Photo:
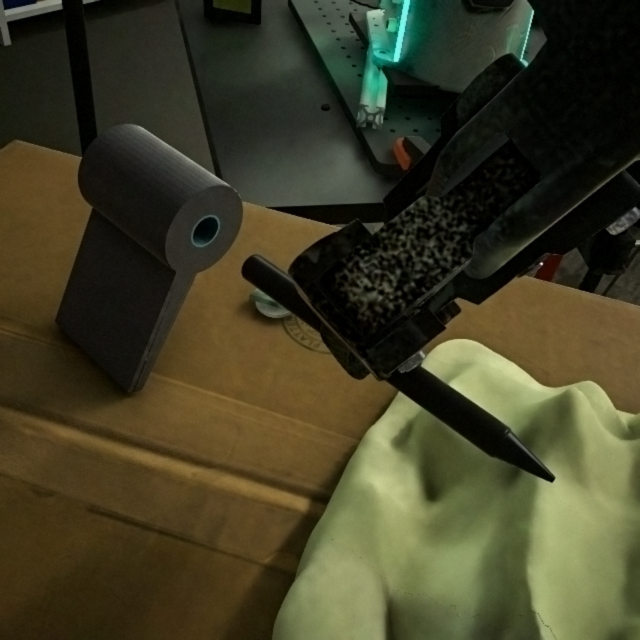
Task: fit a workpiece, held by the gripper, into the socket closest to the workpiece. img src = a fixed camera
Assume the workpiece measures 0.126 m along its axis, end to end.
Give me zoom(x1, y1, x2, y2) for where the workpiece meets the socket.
zoom(140, 170, 330, 360)
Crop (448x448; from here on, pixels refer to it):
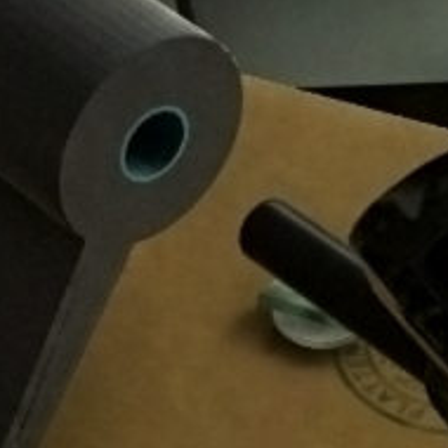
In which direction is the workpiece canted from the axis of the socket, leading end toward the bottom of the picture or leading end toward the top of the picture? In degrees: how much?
1° down
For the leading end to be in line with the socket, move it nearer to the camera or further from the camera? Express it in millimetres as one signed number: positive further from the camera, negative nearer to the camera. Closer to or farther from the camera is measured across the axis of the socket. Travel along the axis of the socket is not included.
4
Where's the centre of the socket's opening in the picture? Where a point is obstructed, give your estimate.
(155,144)
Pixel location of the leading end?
(258,223)
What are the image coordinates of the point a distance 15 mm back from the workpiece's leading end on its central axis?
(326,271)
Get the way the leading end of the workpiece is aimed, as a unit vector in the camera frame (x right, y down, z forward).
[-0.73, -0.52, 0.44]
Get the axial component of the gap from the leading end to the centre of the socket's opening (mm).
29
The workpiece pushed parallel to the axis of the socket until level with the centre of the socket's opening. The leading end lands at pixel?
(139,137)
